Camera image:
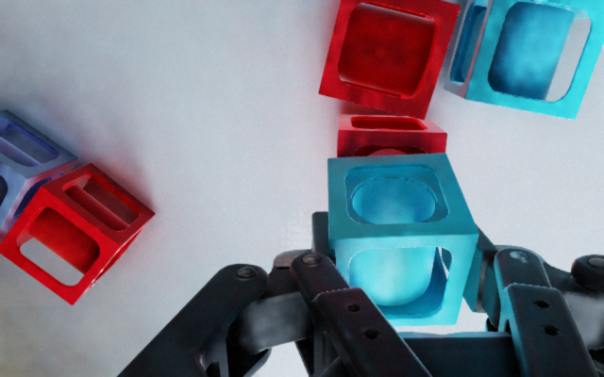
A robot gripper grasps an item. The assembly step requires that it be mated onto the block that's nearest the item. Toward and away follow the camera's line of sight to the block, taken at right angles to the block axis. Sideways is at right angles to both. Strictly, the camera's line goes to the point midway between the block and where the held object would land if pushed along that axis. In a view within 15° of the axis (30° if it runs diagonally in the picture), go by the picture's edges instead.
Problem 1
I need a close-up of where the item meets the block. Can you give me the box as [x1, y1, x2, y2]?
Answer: [230, 100, 470, 340]
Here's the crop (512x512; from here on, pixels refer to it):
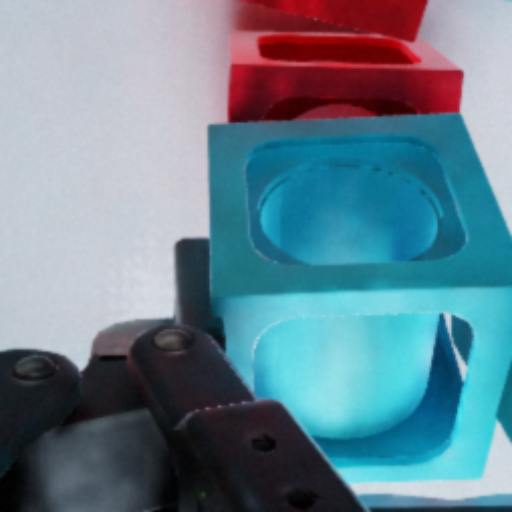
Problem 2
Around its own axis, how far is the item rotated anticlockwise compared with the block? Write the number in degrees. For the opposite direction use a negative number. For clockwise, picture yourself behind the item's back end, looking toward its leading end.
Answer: 2
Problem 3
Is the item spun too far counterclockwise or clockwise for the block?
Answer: Counterclockwise
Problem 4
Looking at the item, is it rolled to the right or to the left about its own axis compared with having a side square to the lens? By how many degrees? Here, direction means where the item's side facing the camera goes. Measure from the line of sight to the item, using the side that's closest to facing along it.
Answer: 13° right
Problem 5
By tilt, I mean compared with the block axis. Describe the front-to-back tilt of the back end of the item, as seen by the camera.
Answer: Leaning away from the camera
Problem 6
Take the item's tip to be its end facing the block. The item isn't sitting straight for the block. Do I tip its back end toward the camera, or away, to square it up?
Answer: Toward
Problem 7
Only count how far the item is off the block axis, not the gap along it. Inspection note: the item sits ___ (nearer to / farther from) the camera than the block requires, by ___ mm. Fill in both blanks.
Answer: Farther from, 2.7 mm
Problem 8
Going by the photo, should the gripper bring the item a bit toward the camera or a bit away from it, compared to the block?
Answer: A bit toward the camera, 2.7 mm.
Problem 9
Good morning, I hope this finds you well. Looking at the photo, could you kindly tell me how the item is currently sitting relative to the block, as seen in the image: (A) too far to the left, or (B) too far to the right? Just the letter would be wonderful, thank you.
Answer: A
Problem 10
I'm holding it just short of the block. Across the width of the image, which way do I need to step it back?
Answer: To the right.
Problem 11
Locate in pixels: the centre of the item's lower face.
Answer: (326, 215)
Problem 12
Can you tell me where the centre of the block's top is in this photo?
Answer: (340, 178)
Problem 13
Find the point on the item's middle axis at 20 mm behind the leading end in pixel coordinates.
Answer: (343, 286)
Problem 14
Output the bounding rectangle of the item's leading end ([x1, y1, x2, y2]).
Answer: [206, 111, 461, 304]
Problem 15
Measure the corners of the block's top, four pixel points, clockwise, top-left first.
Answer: (229, 65), (466, 67), (444, 284), (224, 279)
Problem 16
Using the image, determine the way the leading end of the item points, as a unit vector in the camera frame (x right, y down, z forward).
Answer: [0.00, -0.60, 0.80]
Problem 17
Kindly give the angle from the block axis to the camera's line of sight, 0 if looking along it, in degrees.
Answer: 18
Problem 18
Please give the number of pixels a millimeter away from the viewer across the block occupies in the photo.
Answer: 4.7
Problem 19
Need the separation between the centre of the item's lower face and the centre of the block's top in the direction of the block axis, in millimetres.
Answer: 10.8
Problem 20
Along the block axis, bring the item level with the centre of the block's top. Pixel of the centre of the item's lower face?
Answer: (321, 197)
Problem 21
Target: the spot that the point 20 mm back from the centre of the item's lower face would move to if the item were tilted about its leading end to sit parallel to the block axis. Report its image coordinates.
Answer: (338, 254)
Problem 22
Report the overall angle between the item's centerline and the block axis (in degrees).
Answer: 20
